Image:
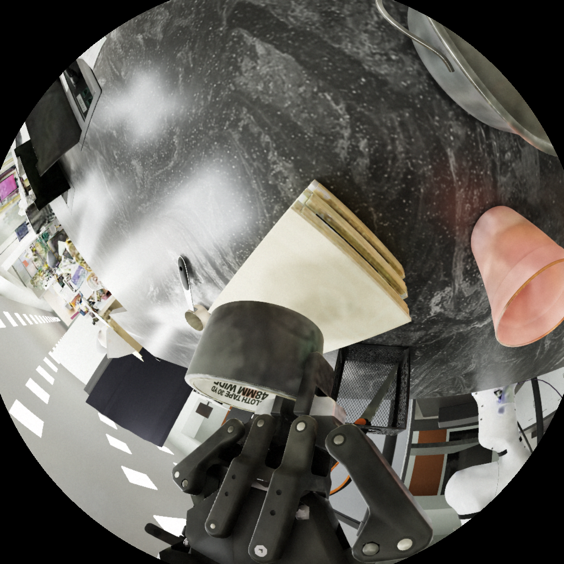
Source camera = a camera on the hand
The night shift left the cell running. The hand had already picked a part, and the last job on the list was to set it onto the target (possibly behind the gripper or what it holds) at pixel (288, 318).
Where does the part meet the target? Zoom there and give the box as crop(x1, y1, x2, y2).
crop(140, 120, 490, 470)
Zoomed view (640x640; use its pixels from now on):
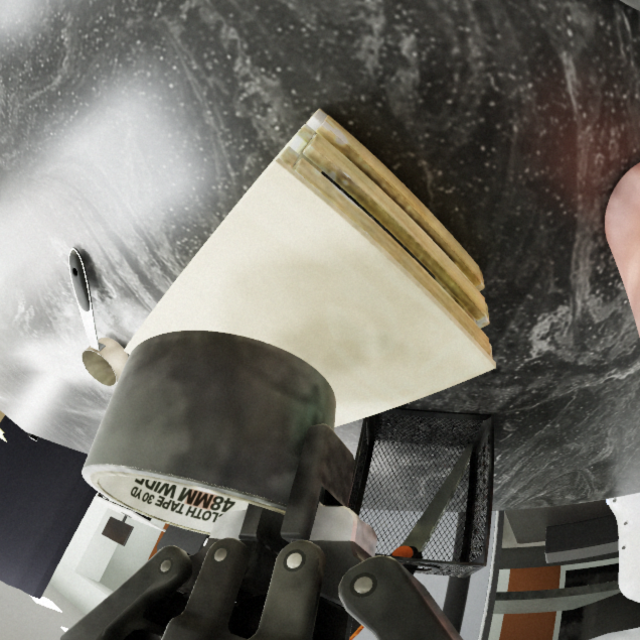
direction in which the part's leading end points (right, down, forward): [0.16, -0.69, 0.70]
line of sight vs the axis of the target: 56 deg
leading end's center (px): (228, 399)
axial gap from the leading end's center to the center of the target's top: 26 mm
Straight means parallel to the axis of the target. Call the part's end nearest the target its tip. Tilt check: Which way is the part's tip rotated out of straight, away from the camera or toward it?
The tip is rotated 3° away from the camera.
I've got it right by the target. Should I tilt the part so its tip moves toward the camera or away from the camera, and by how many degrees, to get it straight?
Tip toward the camera, 3°
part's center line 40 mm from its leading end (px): (205, 491)
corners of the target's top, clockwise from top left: (276, 157), (497, 368), (269, 446), (122, 350)
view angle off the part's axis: 61 deg
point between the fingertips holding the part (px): (312, 446)
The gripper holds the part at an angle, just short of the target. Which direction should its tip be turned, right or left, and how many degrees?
Right, 9 degrees
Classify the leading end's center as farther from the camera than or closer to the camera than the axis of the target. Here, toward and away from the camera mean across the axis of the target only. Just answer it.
closer
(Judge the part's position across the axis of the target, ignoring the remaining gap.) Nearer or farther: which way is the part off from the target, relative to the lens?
Nearer
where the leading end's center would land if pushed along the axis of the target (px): (249, 351)
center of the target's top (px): (272, 362)
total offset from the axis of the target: 11 mm
